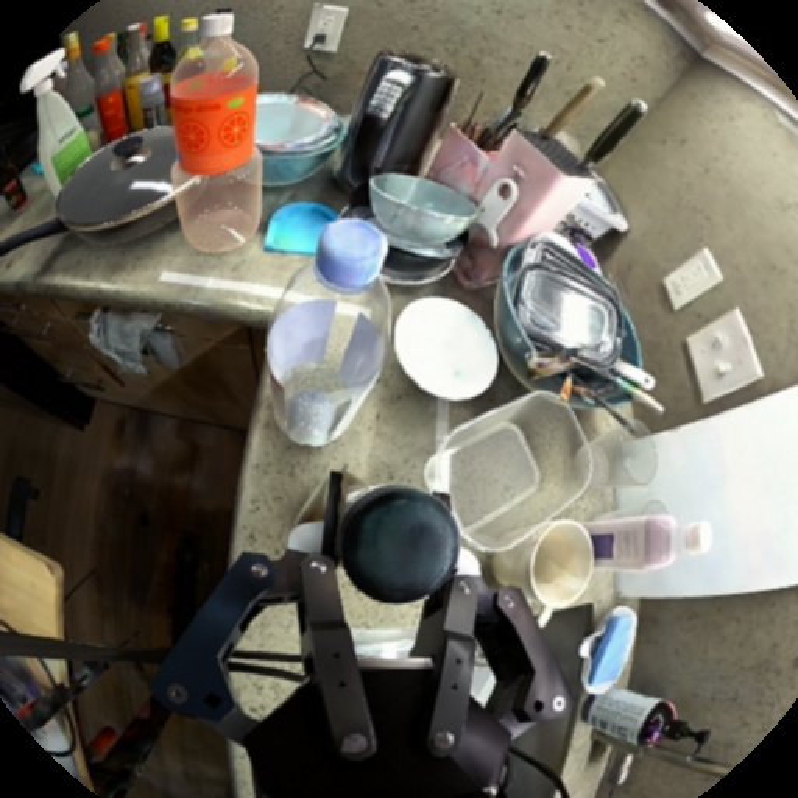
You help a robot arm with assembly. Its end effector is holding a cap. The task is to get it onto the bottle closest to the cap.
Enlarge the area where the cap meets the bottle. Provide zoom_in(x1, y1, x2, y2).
zoom_in(290, 440, 480, 630)
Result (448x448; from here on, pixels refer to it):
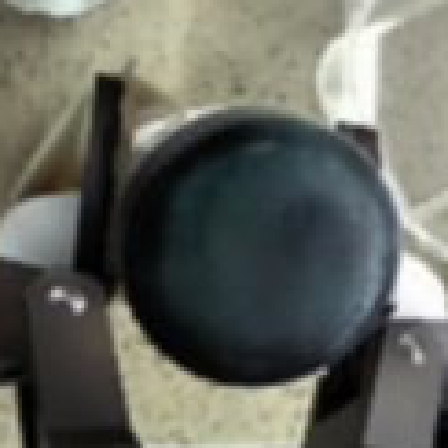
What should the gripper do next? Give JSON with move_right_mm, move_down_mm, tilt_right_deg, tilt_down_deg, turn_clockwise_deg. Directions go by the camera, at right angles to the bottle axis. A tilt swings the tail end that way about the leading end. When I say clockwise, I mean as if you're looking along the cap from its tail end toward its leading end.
{"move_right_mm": 2.8, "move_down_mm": -5.1, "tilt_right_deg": 3, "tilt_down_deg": -13, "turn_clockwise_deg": 0}
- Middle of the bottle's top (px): (224, 199)
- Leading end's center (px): (245, 234)
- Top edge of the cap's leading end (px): (253, 104)
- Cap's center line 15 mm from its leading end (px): (270, 262)
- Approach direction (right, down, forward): [-0.30, 0.33, 0.90]
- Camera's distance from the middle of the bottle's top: 15.1 cm
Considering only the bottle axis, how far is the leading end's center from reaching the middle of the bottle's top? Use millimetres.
Hard to tell from nearly end-on: roughly 18 to 34 mm. A side view would help.
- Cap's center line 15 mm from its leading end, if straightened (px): (276, 239)
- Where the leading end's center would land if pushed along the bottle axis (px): (209, 227)
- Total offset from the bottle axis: 5.8 mm
